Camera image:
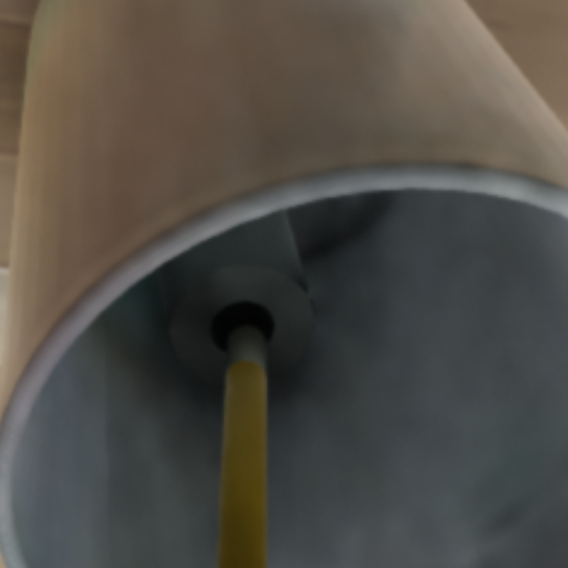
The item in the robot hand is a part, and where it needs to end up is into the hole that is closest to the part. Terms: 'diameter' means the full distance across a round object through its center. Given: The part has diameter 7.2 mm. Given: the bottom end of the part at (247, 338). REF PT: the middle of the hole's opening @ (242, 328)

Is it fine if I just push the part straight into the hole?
Not yet. Swing the part's tail end 6.8° right and 10.9° farther from the camera, pivoting on its leading end. Then push it straight in.
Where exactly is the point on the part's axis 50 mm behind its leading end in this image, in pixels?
(243, 493)
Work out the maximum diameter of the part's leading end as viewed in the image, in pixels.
33 px
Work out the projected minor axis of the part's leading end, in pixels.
30 px
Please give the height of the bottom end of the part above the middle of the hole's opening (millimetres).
4 mm
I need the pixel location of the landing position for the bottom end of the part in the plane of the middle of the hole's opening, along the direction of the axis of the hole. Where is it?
(244, 326)
